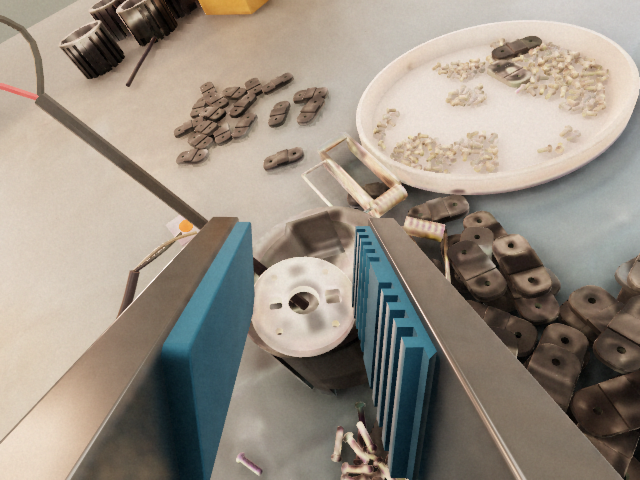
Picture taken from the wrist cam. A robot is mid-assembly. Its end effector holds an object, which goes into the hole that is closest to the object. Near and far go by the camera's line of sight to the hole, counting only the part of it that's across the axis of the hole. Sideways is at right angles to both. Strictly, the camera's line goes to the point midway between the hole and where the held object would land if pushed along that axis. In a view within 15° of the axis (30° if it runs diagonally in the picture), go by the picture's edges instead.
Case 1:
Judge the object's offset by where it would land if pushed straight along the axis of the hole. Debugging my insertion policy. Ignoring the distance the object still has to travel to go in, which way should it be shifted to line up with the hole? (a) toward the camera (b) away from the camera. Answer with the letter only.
b

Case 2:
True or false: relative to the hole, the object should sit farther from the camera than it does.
True

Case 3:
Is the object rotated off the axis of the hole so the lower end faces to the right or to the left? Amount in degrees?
Left, 17°

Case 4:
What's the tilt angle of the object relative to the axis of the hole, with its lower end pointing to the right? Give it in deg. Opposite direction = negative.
-17
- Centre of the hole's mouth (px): (312, 271)
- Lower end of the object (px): (303, 305)
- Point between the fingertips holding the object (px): (303, 264)
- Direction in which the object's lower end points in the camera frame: [-0.03, 0.62, 0.79]
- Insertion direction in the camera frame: [0.31, 0.58, 0.75]
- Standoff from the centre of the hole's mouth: 9 mm
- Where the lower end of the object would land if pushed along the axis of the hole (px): (315, 321)
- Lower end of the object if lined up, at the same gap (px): (300, 253)
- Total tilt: 20°
